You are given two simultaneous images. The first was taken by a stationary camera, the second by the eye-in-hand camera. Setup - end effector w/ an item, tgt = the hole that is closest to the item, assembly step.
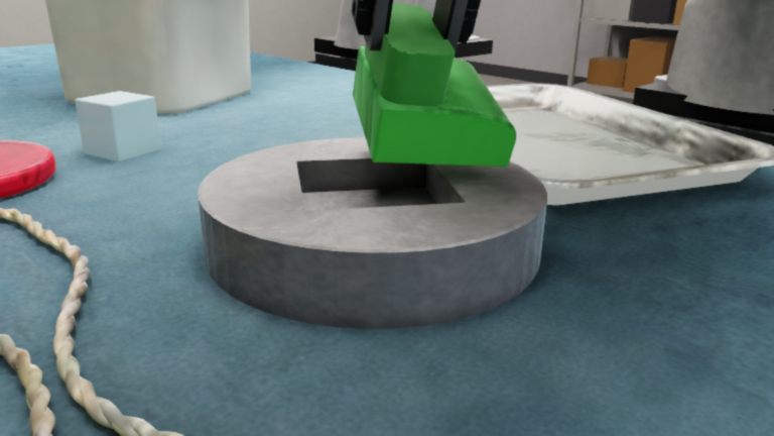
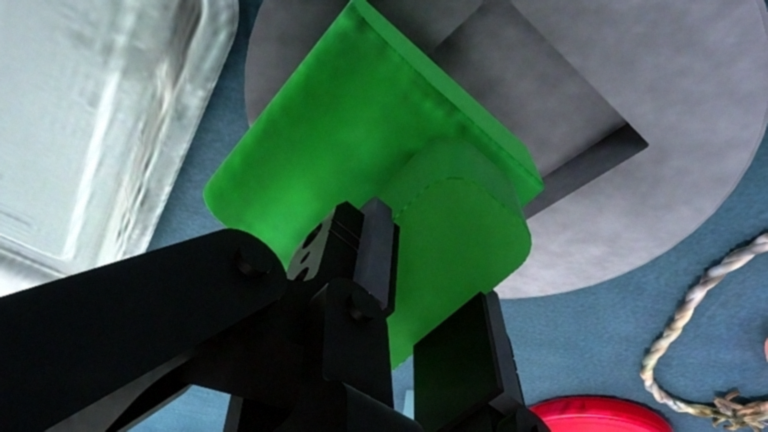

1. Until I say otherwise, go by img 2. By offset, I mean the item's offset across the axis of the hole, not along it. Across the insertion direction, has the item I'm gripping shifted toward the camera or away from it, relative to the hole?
It has shifted toward the camera.
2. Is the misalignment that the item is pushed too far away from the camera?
No
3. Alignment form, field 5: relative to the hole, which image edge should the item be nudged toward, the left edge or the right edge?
Right edge
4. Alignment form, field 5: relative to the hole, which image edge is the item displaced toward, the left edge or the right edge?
Left edge
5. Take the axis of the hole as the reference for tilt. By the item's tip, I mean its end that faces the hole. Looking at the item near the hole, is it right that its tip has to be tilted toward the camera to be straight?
Yes
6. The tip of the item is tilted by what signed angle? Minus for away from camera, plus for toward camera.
-15°
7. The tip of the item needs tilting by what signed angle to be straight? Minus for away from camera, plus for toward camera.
+15°
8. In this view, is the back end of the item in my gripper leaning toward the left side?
No
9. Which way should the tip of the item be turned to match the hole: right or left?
Right
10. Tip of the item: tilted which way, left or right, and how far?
5° to the left
